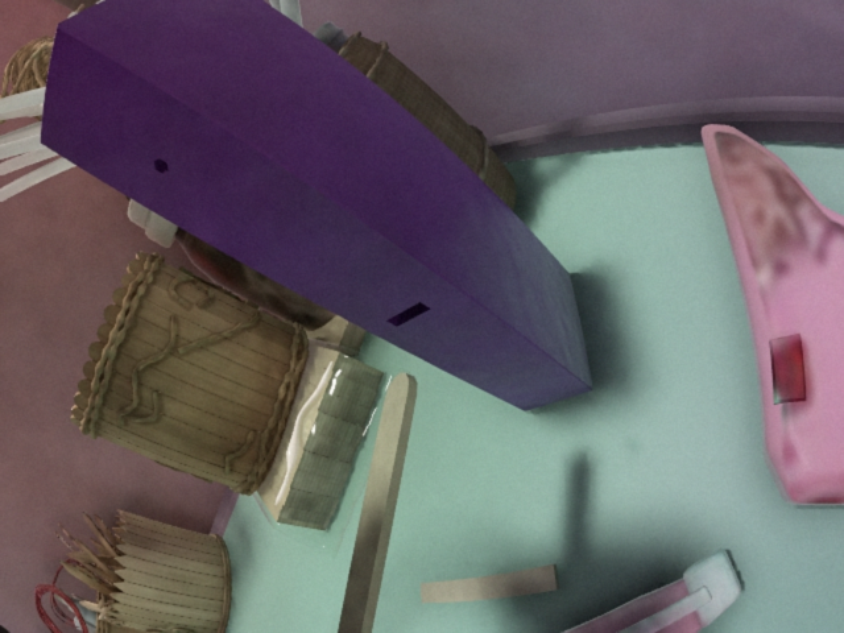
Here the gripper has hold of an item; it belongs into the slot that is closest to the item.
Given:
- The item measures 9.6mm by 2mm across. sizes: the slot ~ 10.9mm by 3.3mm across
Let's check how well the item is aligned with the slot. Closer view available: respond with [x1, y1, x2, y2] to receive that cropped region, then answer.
[220, 210, 580, 570]
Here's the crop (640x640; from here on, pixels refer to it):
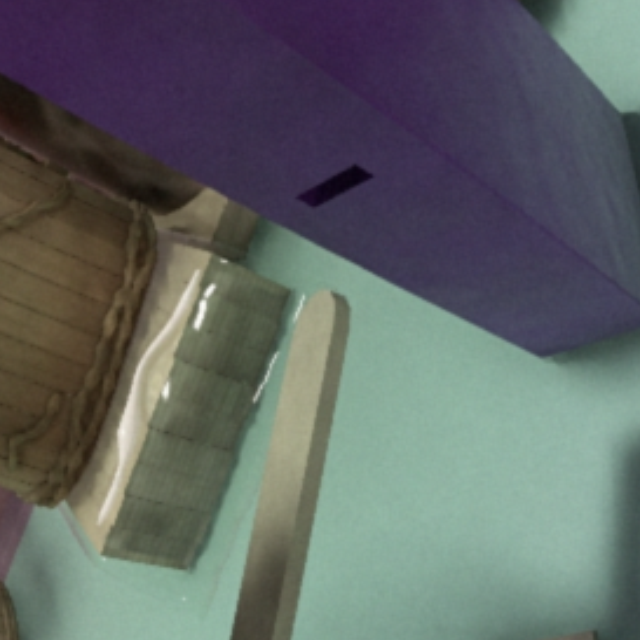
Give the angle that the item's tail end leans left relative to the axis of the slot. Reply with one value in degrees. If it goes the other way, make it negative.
7
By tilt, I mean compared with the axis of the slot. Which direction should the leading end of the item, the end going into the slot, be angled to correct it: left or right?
left
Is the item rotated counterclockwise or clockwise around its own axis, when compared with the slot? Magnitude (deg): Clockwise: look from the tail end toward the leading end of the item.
Counterclockwise, 13 degrees
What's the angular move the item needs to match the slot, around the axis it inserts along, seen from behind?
13 degrees clockwise
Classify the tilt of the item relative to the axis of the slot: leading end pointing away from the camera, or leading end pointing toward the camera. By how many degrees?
Toward, 6 degrees
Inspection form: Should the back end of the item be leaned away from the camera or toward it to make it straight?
The back end should be leaned 6° toward the camera.
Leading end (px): (327, 292)
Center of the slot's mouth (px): (333, 187)
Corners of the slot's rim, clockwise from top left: (295, 197), (355, 164), (374, 176), (313, 208)
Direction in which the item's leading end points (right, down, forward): [0.17, -0.87, 0.47]
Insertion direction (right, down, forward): [0.04, -0.83, 0.56]
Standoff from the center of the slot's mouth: 14 mm
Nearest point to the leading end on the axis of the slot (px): (325, 292)
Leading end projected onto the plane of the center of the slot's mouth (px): (335, 187)
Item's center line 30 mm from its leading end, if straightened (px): (309, 563)
